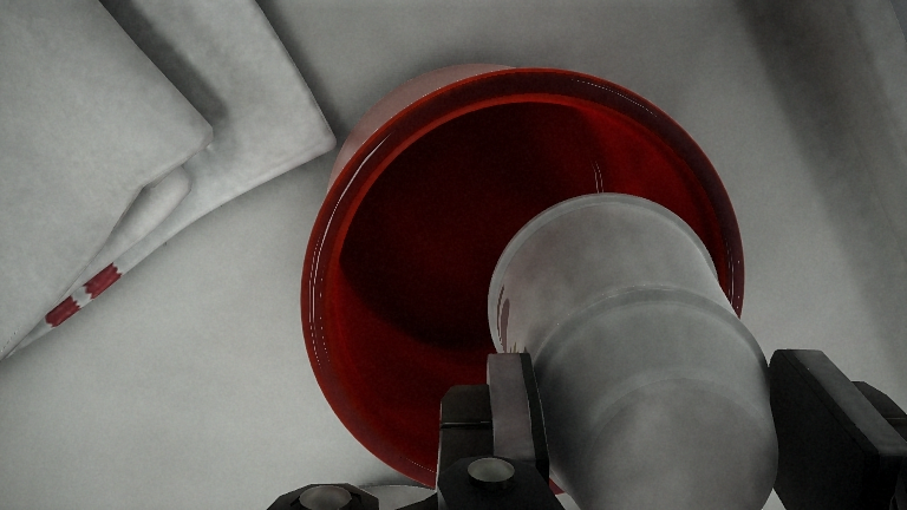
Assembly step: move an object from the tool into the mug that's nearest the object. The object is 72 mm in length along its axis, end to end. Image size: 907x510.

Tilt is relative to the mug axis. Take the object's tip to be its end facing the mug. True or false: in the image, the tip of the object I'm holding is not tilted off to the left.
True

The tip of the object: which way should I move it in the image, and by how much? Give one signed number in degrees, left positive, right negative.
7°

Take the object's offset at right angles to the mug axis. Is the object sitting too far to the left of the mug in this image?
No

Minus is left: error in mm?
13.9 mm
